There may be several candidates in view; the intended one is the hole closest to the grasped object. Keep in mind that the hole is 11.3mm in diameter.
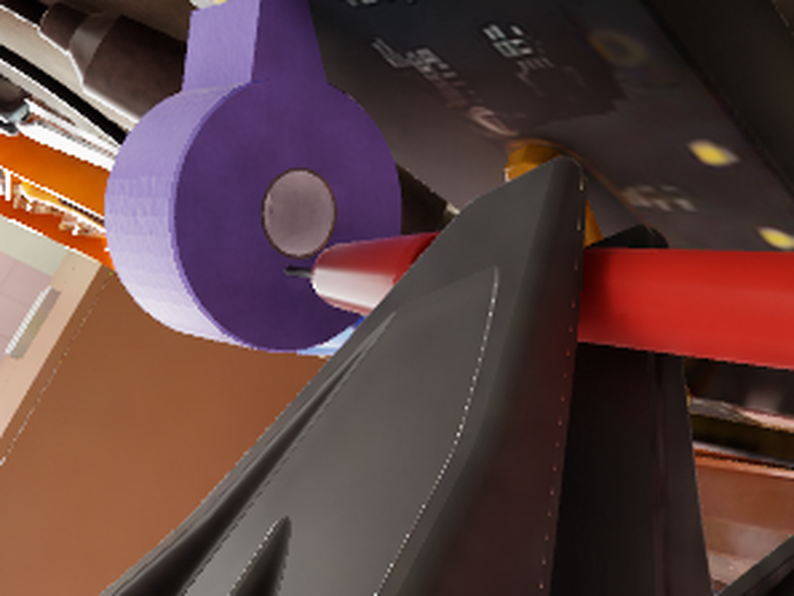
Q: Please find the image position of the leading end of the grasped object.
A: (285, 270)

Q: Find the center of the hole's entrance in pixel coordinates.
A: (300, 213)

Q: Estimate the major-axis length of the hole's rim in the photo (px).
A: 84 px

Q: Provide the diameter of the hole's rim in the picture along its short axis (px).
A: 69 px

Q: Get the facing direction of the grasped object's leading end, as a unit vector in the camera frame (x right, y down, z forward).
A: [-0.60, 0.04, 0.80]

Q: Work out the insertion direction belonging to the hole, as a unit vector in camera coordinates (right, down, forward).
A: [-0.71, 0.00, 0.71]

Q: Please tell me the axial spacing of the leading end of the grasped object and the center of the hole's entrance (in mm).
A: 2 mm

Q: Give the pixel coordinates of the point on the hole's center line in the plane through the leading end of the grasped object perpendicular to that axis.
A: (307, 213)

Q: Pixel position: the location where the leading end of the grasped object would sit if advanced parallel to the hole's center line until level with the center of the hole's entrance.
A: (277, 269)

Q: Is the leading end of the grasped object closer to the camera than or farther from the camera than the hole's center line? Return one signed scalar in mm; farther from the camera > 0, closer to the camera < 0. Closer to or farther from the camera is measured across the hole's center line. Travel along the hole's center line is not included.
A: -3

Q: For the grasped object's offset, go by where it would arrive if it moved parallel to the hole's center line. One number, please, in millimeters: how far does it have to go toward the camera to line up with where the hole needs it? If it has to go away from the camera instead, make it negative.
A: -3 mm

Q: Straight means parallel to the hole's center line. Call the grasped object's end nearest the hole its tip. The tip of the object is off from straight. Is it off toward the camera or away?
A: away

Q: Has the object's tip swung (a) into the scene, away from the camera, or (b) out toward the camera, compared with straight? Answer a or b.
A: a

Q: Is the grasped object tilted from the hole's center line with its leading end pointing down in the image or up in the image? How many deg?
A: down, 1°
